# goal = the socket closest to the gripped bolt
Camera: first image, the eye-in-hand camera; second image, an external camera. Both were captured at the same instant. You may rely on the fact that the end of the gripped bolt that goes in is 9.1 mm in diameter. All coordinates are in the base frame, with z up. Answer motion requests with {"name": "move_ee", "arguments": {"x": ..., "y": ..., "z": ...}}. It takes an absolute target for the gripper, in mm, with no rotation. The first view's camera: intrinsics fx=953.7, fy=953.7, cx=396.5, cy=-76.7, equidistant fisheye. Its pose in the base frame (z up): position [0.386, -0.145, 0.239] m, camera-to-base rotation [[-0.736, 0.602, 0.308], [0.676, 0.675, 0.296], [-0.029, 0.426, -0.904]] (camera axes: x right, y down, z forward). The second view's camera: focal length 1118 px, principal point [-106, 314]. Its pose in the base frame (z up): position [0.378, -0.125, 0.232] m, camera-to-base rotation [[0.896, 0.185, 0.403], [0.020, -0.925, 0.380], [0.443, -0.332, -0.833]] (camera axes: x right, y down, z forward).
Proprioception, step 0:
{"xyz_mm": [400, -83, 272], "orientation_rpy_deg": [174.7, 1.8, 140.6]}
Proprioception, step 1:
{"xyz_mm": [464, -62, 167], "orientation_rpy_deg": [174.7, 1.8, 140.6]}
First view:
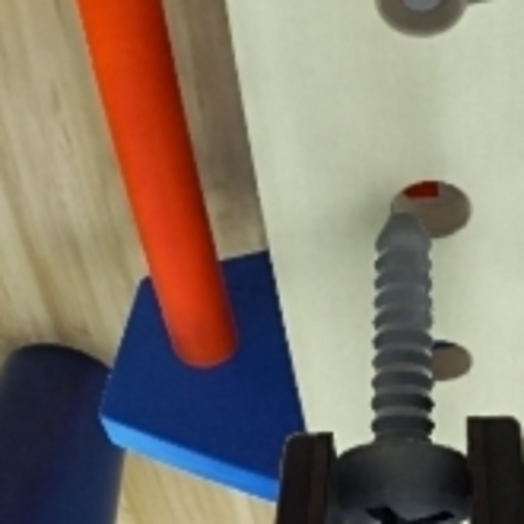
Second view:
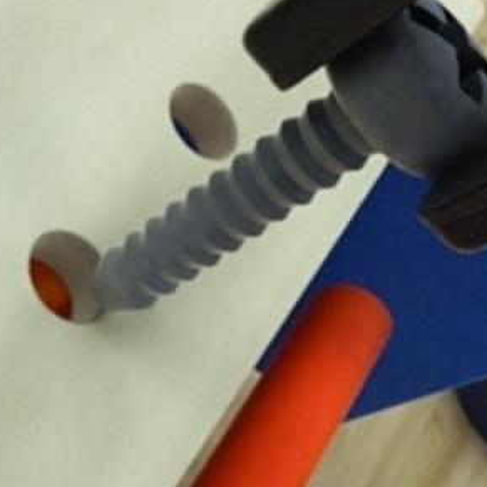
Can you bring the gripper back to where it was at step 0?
{"name": "move_ee", "arguments": {"x": 400, "y": -83, "z": 272}}

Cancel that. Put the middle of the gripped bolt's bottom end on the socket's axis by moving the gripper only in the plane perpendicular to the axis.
{"name": "move_ee", "arguments": {"x": 461, "y": -59, "z": 167}}

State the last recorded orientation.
[174.7, 1.8, 140.6]

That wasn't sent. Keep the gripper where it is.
{"name": "move_ee", "arguments": {"x": 464, "y": -62, "z": 167}}
